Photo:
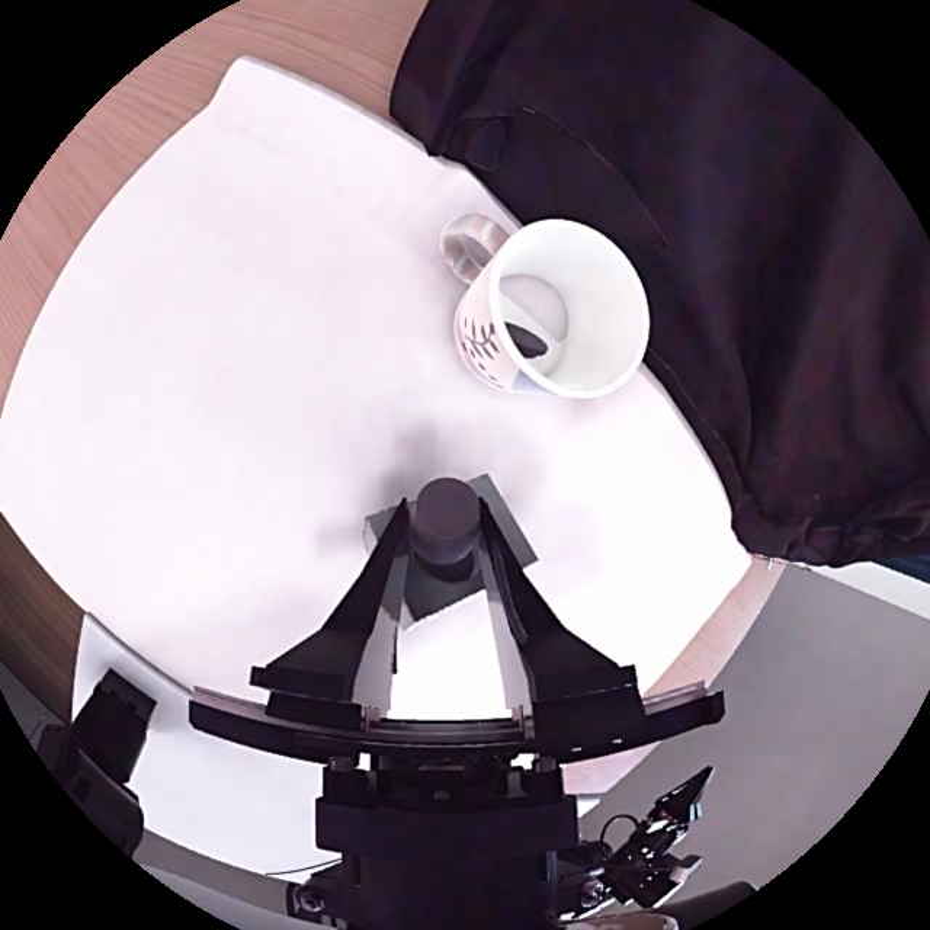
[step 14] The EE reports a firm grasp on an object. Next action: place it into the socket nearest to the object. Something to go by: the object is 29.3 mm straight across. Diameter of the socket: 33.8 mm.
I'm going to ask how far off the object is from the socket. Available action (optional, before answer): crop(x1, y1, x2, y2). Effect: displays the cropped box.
crop(340, 450, 530, 640)
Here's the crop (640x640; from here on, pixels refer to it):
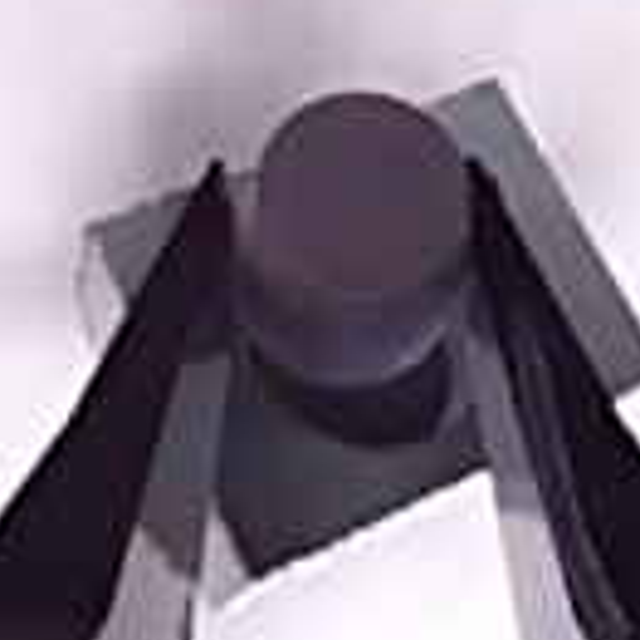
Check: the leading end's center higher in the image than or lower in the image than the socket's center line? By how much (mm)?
3.6 mm higher
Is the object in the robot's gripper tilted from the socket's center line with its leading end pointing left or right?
right
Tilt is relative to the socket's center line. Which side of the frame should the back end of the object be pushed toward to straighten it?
Right
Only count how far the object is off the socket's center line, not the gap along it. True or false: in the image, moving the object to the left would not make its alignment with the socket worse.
False
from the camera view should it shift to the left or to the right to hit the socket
to the right
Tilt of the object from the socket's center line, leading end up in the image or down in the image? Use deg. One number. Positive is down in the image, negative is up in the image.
-9
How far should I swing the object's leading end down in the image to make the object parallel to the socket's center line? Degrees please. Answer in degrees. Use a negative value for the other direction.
+9
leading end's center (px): x=343, y=270
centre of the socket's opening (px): x=372, y=321
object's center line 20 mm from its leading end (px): x=353, y=230
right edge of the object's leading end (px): x=458, y=279
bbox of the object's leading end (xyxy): [226, 159, 458, 386]
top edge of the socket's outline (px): x=374, y=204
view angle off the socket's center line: 24°
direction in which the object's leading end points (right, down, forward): [-0.12, 0.40, 0.91]
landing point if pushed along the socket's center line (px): x=331, y=291
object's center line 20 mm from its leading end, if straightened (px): x=380, y=204
